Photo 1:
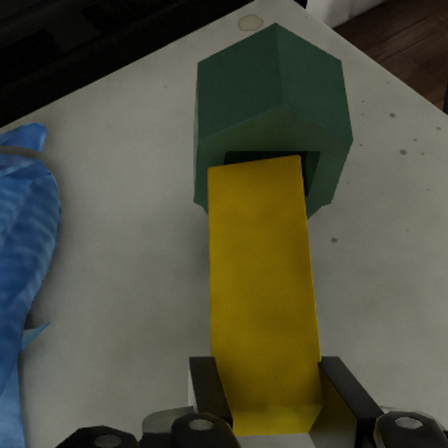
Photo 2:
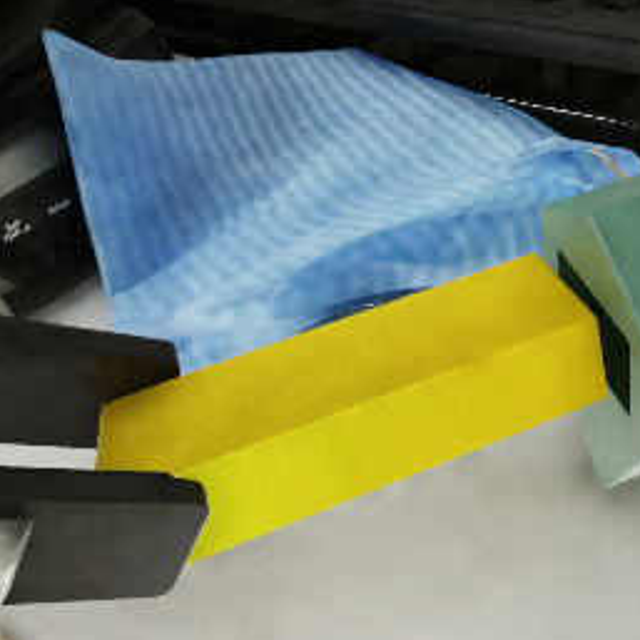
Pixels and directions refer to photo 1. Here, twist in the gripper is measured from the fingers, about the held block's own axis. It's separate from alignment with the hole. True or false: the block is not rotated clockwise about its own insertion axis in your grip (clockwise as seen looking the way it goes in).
True
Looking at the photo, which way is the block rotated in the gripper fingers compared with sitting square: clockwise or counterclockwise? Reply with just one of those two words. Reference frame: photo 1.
counterclockwise
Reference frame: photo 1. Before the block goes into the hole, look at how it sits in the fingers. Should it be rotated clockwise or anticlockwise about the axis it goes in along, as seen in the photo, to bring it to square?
It should be rotated clockwise.
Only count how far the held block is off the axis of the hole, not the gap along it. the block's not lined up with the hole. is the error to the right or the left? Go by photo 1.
to the left
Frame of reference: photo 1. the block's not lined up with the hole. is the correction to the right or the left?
to the right
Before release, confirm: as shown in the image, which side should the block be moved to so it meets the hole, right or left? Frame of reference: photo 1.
Right
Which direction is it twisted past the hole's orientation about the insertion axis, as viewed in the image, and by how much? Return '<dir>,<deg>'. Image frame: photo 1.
counterclockwise,11
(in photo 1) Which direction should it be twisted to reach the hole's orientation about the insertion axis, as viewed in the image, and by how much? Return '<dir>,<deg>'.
clockwise,11
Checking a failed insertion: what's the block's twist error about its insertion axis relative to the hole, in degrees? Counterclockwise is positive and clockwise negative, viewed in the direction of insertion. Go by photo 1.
11°
